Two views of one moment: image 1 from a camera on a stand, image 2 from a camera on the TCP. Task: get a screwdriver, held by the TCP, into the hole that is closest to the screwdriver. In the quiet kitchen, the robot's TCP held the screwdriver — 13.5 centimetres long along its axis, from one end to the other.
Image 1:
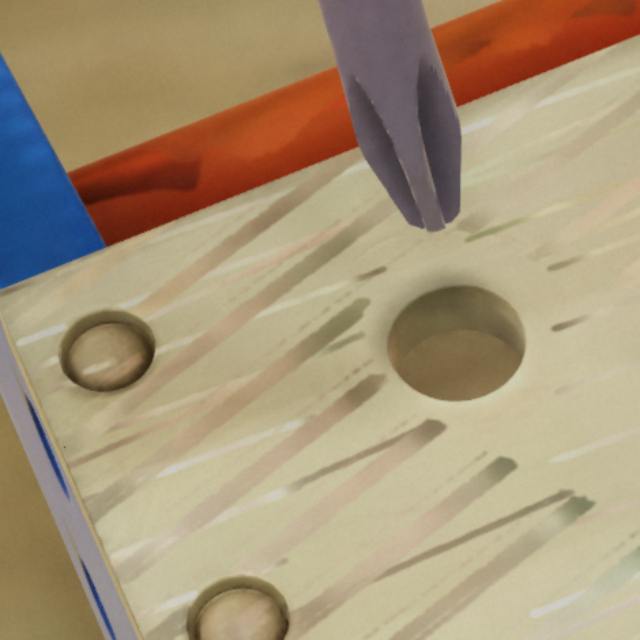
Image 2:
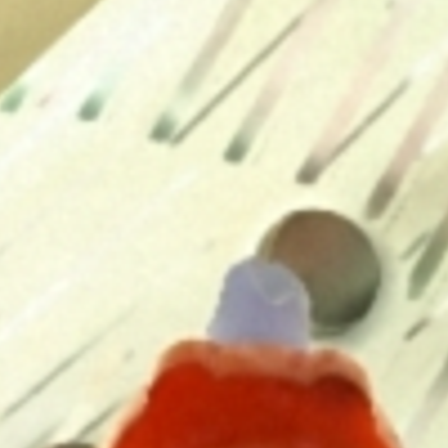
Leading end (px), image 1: (435, 219)
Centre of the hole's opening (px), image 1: (457, 342)
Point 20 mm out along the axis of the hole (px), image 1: (445, 238)
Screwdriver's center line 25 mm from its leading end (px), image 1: (378, 29)
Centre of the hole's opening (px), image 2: (314, 272)
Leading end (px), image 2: (259, 277)
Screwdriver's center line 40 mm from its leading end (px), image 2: (256, 418)
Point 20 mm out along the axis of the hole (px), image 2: (277, 294)
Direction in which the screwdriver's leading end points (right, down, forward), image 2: [0.04, -0.05, 1.00]
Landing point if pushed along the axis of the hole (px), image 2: (312, 249)
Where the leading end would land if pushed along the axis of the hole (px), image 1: (451, 362)

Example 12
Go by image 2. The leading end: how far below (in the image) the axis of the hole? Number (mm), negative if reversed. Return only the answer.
-3

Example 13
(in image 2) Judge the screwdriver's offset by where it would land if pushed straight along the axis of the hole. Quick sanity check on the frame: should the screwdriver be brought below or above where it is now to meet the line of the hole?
Below

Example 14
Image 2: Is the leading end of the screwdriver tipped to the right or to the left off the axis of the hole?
Left

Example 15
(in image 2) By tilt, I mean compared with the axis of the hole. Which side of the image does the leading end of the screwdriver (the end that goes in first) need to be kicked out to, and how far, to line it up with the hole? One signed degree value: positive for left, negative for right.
-13°

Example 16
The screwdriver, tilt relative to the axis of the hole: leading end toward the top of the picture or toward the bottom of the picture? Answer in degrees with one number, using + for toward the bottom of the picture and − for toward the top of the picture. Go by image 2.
-10

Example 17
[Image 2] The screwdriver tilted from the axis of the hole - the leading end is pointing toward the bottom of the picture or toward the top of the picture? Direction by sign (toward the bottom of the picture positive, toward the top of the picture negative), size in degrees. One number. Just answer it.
-10
